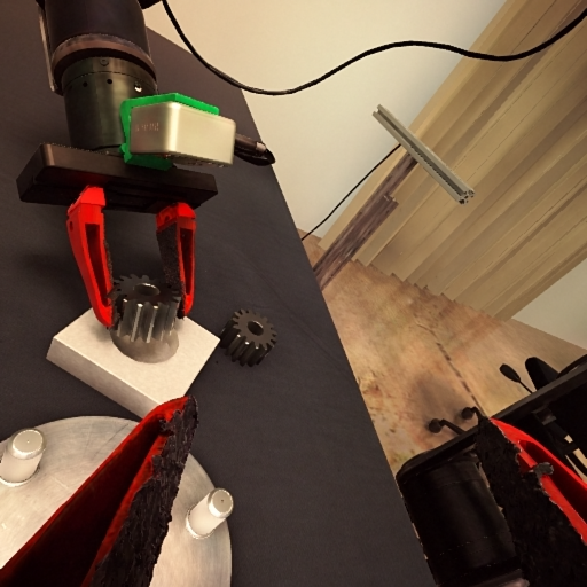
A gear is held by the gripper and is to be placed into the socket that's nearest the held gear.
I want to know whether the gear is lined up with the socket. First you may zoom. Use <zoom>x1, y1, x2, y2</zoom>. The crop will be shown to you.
<zoom>20, 230, 190, 400</zoom>
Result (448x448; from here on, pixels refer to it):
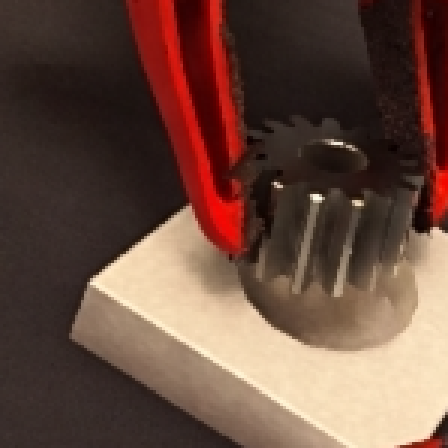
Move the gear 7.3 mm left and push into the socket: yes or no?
No. That move goes the wrong way. Swing the gear's top 13° right and 14° closer to the camera, pivoting on its bottom. Move the gear 7.3 mm right. Then slide it straight in.
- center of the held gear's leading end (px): [313, 247]
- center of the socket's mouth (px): [331, 277]
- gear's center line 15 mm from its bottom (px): [325, 194]
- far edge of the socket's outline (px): [361, 220]
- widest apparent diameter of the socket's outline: 186 px
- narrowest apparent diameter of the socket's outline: 135 px
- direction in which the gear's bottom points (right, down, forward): [-0.33, 0.87, 0.36]
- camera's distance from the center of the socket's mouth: 27.8 cm
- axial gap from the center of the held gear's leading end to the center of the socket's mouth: 7.4 mm
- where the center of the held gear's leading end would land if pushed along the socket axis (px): [303, 266]
